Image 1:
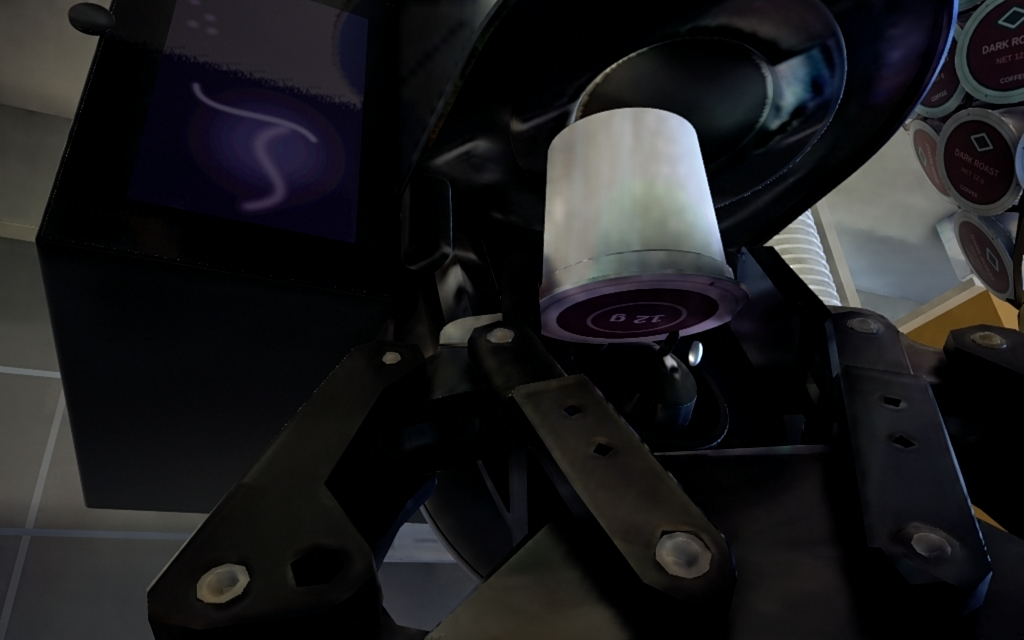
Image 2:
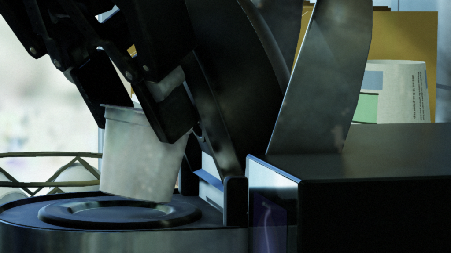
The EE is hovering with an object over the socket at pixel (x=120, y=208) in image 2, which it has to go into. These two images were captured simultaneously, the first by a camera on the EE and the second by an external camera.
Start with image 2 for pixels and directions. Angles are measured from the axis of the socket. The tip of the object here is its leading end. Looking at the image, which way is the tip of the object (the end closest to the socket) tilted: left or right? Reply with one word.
left

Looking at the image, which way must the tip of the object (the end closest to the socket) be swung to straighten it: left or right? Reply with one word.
right

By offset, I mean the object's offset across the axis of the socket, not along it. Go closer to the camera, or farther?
Farther.

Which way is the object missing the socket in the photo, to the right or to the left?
It's missing it to the right.

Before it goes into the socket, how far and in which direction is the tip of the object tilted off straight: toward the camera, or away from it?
6° toward the camera

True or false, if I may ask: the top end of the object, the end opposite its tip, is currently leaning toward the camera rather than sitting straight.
False

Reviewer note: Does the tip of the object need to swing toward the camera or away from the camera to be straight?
The tip needs to swing 6° away from the camera.
